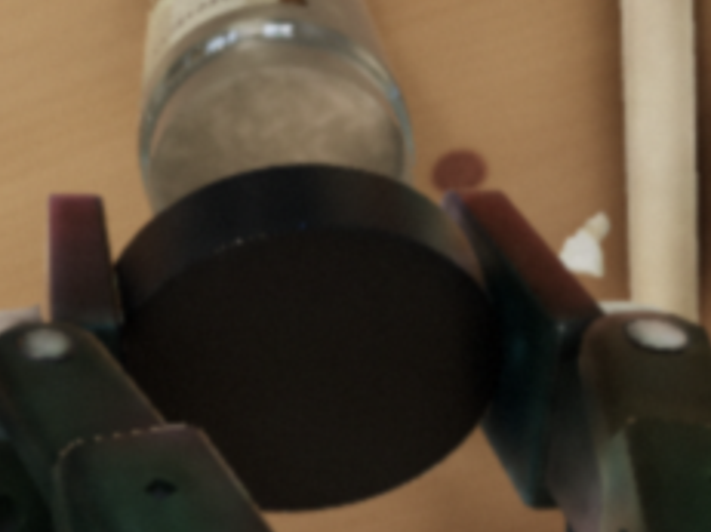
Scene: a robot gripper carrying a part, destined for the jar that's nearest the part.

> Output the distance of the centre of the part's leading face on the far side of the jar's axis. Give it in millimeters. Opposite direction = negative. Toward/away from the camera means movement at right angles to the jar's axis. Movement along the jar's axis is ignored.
1.1
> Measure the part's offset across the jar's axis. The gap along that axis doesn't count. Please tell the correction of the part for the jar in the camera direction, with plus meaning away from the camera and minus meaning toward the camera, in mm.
-1.1 mm
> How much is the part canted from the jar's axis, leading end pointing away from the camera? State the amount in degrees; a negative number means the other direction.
-14
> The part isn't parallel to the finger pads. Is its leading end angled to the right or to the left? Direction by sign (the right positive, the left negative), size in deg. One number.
0
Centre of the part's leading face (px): (288, 314)
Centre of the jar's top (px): (279, 190)
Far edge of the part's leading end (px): (303, 443)
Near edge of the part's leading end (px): (270, 164)
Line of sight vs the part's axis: 43°
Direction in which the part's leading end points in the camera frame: [0.00, -0.55, 0.84]
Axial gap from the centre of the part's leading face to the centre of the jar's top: 31.5 mm
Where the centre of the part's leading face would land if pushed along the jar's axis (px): (273, 198)
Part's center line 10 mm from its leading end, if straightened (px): (294, 360)
